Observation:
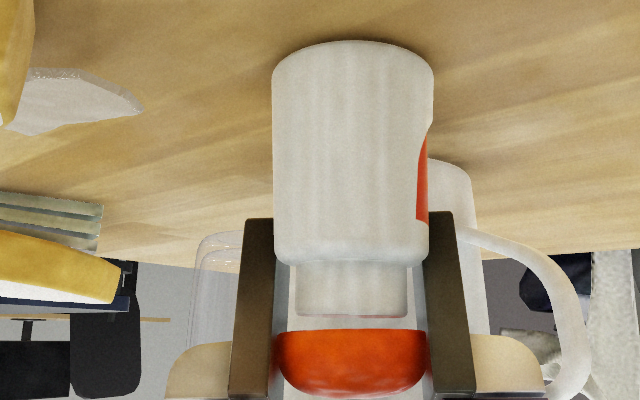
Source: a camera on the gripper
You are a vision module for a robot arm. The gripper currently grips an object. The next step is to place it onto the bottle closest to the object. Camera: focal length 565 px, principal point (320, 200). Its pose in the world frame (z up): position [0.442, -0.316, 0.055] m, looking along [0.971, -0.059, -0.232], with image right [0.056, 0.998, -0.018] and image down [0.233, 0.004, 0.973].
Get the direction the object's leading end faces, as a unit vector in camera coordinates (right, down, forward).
[-0.01, -0.96, 0.29]

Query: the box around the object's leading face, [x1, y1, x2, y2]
[276, 327, 428, 337]

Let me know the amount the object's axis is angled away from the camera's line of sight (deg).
87

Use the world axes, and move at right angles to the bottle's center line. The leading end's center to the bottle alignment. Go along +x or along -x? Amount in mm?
Hard to tell from this view: somewhere between 13 mm -x and 12 mm +x. A closer look or another angle would help.

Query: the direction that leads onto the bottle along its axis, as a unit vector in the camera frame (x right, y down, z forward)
[0.02, -0.97, 0.23]

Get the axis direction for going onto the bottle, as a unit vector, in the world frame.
[0.00, 0.00, -1.00]

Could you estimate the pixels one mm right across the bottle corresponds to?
5.1

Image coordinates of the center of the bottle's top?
(350, 316)

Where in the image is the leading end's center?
(351, 333)

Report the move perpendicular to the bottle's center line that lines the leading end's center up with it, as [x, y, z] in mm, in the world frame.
[-1.9, -0.2, 0.0]

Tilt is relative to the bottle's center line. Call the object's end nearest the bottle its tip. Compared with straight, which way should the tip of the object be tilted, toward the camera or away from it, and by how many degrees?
Toward the camera, 3°

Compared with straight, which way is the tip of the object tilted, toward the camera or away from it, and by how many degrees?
Away from the camera, 3°

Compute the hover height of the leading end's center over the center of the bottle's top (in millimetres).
3

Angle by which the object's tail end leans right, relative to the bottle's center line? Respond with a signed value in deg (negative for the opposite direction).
2

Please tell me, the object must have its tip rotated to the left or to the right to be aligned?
To the right.

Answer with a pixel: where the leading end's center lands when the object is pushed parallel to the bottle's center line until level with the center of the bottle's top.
(352, 317)

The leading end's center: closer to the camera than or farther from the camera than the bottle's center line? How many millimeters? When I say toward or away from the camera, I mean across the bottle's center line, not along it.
Unclear from this view: probably between 4 mm closer and 22 mm farther. A closer look or another angle would help.

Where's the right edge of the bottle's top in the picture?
(408, 317)
